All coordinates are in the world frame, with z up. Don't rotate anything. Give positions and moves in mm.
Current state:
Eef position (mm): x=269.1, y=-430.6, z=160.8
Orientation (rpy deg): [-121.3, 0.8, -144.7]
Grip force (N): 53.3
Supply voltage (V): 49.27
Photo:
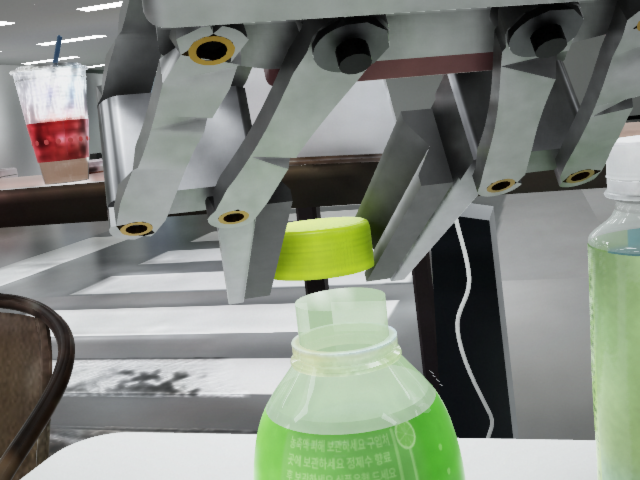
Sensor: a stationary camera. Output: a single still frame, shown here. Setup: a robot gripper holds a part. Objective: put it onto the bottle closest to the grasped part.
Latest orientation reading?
[-121.3, 0.8, -144.7]

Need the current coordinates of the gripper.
x=269.1, y=-430.6, z=160.8

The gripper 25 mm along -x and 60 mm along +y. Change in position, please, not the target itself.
x=-25.0, y=60.0, z=0.0
